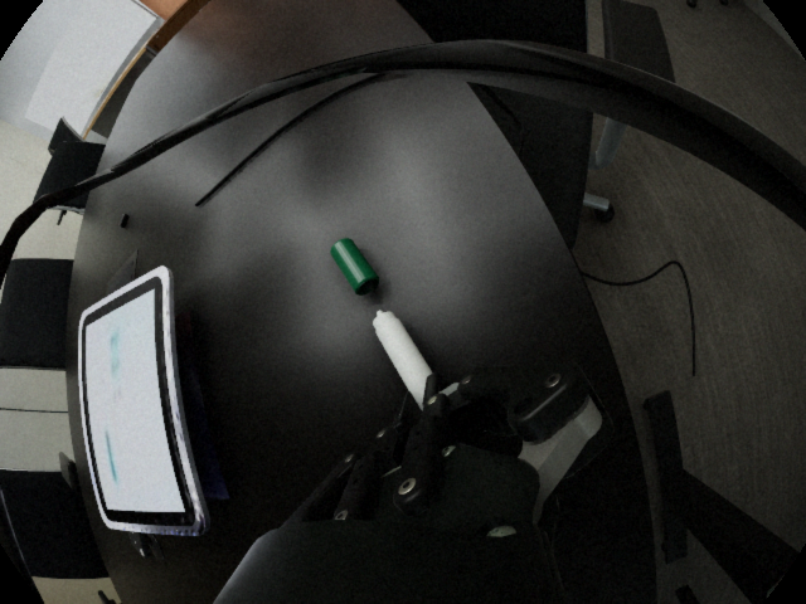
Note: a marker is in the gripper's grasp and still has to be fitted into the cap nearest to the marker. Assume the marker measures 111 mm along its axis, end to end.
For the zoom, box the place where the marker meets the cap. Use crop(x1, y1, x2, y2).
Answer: crop(310, 260, 440, 390)
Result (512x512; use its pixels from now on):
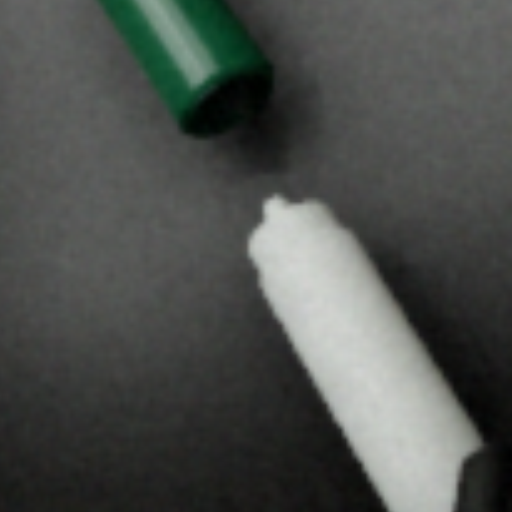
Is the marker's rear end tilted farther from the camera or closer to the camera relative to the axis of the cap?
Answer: Closer
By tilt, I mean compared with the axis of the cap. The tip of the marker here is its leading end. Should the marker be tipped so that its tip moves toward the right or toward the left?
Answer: Its tip should move toward the left.
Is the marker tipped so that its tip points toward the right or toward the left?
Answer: Its tip points toward the right.
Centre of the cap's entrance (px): x=230, y=104
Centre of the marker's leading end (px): x=271, y=199
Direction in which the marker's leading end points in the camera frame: [-0.48, -0.74, 0.48]
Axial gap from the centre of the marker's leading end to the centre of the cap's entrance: 18.5 mm
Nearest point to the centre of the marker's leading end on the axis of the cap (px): x=288, y=188
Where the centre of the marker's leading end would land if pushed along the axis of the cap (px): x=214, y=115
